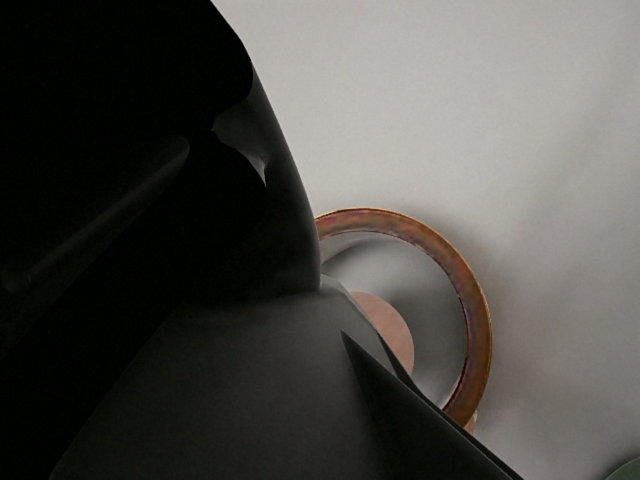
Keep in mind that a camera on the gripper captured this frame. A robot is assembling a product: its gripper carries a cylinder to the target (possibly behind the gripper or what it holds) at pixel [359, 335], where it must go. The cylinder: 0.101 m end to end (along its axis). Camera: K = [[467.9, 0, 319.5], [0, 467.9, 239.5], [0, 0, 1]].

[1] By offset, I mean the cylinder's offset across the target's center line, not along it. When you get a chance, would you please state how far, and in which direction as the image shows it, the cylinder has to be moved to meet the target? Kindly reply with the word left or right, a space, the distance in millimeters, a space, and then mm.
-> right 1.1 mm
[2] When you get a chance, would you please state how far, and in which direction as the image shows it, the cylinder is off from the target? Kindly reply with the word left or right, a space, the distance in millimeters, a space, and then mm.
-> left 1.1 mm
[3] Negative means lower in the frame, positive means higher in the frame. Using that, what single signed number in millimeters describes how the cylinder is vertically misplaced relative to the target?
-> -5.4 mm
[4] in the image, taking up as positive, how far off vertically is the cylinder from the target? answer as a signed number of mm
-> -5.4 mm
